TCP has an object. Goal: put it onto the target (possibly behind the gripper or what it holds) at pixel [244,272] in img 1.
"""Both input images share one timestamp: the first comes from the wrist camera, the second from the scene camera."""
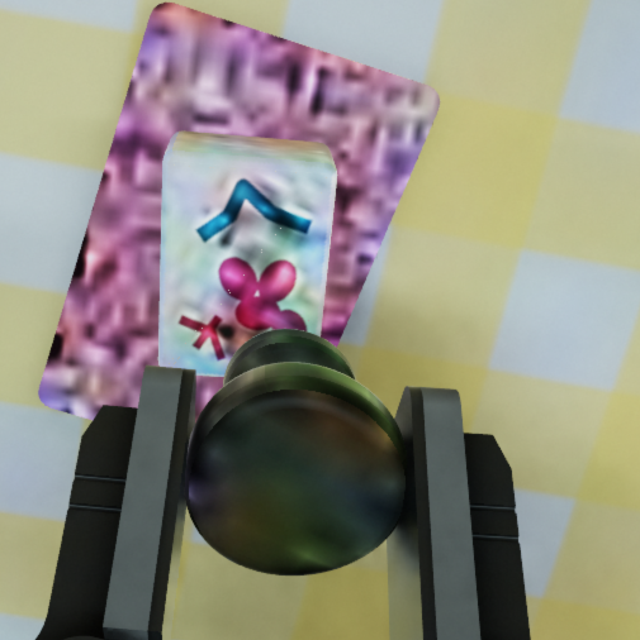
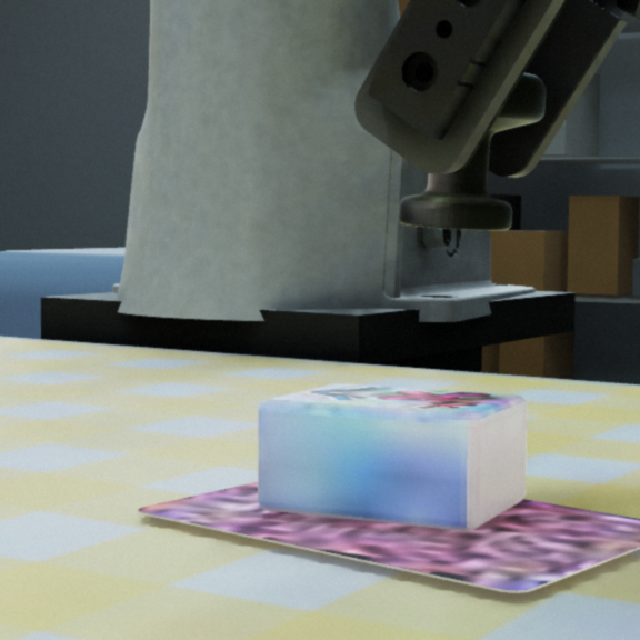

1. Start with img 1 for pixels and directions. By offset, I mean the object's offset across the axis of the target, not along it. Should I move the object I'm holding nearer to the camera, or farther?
I should move it nearer.

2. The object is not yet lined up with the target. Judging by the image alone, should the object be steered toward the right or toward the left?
Toward the left

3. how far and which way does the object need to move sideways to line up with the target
7.2 mm left

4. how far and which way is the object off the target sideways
7.2 mm right

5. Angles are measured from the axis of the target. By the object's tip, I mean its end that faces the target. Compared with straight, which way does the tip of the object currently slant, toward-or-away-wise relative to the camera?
Toward the camera
